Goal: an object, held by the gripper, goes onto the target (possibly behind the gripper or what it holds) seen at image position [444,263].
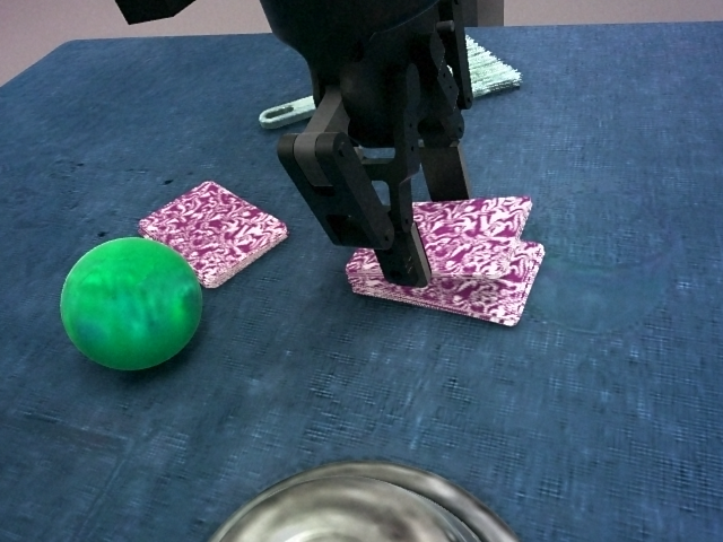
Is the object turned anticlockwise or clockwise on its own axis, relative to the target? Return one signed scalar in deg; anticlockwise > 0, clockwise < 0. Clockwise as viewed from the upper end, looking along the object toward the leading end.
0.3
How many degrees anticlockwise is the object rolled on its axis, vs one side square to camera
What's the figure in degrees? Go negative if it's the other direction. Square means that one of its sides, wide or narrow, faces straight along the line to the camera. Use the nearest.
-33.2
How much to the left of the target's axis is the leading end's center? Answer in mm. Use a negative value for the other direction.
2.1
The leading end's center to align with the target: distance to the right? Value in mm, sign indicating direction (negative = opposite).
2.1
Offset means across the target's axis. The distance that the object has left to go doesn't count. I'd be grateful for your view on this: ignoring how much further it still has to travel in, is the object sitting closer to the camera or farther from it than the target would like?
farther
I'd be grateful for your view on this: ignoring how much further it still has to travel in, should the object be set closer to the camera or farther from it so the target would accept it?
closer
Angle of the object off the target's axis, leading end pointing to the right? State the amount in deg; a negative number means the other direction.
13.7
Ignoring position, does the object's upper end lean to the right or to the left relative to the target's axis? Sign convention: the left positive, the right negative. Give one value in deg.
13.7
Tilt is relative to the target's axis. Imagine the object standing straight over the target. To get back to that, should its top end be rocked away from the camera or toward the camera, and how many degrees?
Toward the camera, 5.3 degrees.
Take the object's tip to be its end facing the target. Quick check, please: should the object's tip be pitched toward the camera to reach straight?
No
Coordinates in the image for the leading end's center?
(438, 240)
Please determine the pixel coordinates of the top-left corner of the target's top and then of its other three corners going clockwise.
(387, 216), (543, 242), (515, 321), (345, 283)
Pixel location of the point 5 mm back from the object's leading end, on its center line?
(435, 233)
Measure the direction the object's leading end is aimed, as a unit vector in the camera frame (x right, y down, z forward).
[0.38, 0.73, 0.56]
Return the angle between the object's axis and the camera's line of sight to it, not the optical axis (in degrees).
55.2°
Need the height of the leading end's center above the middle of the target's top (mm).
11.2 mm
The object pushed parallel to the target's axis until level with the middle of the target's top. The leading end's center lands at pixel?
(439, 256)
